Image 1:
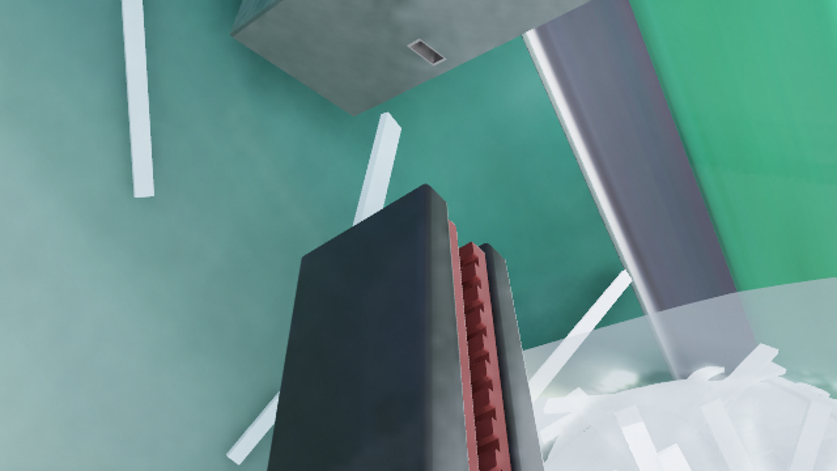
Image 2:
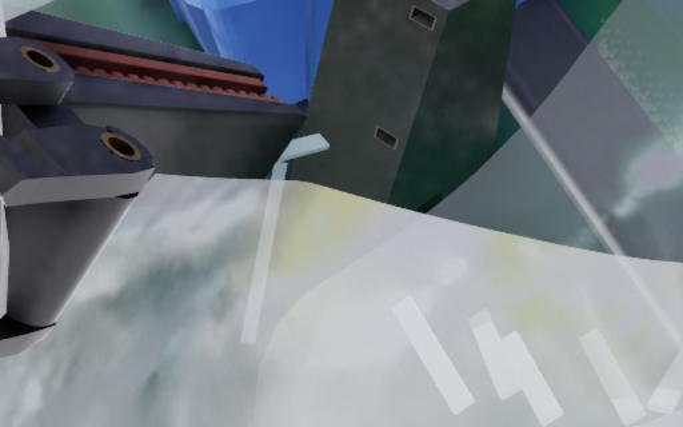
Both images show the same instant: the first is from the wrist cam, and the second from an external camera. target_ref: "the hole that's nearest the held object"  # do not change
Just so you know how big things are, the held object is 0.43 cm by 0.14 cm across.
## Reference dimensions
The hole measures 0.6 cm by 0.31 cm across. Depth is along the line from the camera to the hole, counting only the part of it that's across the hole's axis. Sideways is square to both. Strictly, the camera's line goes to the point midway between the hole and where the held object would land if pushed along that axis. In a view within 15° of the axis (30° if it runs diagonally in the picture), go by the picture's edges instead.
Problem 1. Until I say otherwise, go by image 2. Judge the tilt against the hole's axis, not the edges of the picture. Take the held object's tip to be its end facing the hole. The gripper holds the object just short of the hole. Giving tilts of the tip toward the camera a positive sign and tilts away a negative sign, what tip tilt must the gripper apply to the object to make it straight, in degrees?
+6°
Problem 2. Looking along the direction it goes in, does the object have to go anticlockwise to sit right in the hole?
Yes
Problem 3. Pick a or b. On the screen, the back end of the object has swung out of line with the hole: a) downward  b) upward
b
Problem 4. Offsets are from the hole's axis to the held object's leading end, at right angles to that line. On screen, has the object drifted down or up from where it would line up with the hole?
Up
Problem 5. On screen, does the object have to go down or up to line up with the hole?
Down
